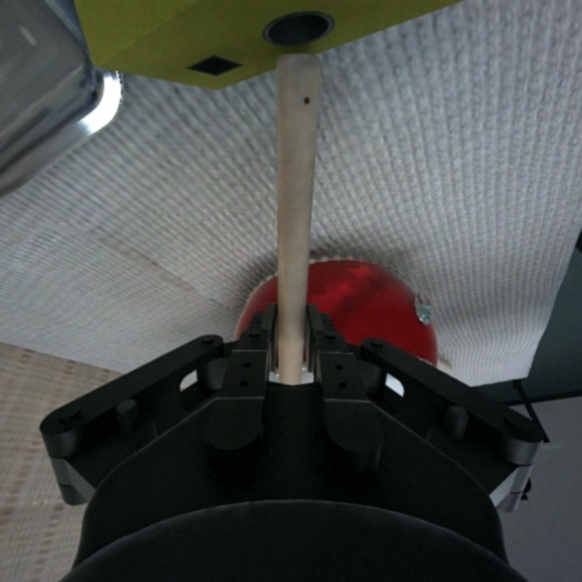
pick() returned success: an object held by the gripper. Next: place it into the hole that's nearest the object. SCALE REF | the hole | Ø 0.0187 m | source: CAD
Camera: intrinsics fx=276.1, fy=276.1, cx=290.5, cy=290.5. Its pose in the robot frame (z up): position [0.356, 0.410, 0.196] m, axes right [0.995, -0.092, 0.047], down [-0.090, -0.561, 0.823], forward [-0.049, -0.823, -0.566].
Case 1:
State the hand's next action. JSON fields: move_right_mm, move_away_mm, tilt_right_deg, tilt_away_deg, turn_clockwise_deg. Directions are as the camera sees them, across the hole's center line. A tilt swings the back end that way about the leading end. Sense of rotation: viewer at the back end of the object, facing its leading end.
{"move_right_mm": 0.4, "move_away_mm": -9.1, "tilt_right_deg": 7, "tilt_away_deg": -9, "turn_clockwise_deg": 0}
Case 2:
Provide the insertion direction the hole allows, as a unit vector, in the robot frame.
[0.00, 0.85, -0.53]
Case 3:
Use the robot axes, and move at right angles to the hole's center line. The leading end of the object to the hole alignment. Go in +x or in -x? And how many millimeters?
0 mm
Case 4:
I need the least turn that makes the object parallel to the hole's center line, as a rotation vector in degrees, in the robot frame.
[-10, 4, 6]
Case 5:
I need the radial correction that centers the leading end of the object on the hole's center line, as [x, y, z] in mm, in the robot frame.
[0.0, 4.8, 7.8]
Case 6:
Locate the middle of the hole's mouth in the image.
(298, 30)
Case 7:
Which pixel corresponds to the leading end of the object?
(298, 55)
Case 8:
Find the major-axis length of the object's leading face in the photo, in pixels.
43 px
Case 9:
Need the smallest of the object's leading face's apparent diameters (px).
7 px
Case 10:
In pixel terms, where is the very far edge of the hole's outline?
(299, 43)
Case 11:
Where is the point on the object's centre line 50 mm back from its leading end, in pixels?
(294, 202)
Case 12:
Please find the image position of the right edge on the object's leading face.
(320, 55)
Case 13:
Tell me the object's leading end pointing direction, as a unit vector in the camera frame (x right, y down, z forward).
[0.02, -0.83, -0.55]
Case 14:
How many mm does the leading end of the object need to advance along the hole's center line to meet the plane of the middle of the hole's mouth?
3 mm
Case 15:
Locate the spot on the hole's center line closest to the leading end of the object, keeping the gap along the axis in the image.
(299, 44)
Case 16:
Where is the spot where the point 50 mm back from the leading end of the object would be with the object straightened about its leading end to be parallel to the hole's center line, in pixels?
(309, 205)
